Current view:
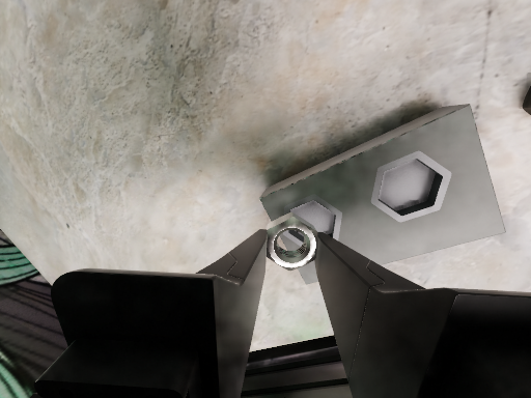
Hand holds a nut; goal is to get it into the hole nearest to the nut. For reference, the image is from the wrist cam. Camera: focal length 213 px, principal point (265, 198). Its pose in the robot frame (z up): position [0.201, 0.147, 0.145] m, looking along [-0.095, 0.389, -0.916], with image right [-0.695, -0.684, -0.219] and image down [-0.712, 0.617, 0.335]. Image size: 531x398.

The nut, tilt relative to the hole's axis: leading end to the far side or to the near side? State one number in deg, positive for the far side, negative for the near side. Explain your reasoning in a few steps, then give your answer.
If it were straight, the nut would be seen about 30° from end-on
It's seen about 19° from end-on
Its rear end leans 30 - 19 = 11° to the near side, so its leading end points to the far side
Answer: 11
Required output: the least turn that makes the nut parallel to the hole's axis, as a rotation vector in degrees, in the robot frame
[-15, -1, 0]
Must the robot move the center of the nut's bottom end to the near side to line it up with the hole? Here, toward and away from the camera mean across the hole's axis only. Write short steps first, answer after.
Leading end at (289, 236), hole at (311, 224)
Gap along the axis ≈ 23.5 mm
Pushed straight in, it lands at (294, 217)
Its miss has a component of 3.7 px to the near side
Scale that way ≈ 1.45 px/mm
Offset = 3.7 / 1.45 = 2.6 mm
Answer: no
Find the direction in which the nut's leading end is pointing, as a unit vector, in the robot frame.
[-0.01, 0.26, -0.97]
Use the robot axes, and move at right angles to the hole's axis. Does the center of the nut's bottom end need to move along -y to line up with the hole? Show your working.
Move right ≈ 10.9 mm, along [-0.75, -0.66, 0.00]
Move to the far side ≈ 2.6 mm, along [-0.66, 0.75, 0.00]
y: 10.9 × -0.66 + 2.6 × 0.75 = -5.2 mm
Answer: yes
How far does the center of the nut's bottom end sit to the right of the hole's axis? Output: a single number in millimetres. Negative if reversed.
-10.9
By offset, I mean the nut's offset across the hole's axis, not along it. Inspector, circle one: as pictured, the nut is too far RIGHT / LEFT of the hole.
Left
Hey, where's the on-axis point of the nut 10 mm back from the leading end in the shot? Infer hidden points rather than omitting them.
(291, 243)
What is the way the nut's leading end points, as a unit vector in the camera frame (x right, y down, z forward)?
[0.04, -0.16, 0.99]
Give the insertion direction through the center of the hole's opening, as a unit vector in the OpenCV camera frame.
[0.22, -0.34, 0.92]
